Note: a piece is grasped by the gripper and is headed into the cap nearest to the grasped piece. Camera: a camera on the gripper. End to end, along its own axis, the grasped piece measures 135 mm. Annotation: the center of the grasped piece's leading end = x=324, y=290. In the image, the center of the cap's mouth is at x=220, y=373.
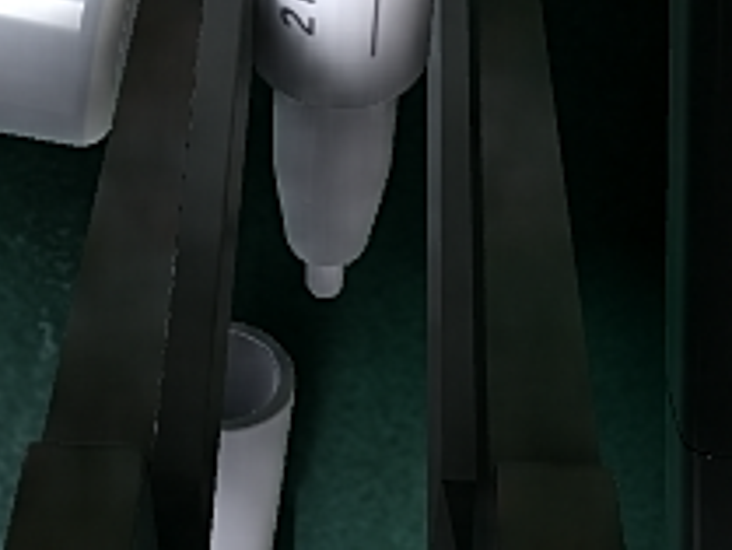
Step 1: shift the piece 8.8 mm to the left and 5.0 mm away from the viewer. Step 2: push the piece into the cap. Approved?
Not yet. Swing the piece's tail end 3° to the right and 12° away from the viewer, pivoting on its leading end. Then make that move, and push it straight in.

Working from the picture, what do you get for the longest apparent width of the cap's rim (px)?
115 px

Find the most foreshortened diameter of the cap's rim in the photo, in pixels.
86 px

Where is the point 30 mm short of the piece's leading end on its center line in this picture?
x=337, y=62

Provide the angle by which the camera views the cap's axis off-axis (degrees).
45°

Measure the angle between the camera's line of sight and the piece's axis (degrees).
36°

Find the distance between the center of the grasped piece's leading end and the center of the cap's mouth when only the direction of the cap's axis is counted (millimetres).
16.2 mm

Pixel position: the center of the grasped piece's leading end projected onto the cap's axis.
x=233, y=242

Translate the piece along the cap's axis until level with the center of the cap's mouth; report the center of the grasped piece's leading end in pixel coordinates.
x=306, y=423

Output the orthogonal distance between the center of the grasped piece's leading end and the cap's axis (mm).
10.1 mm
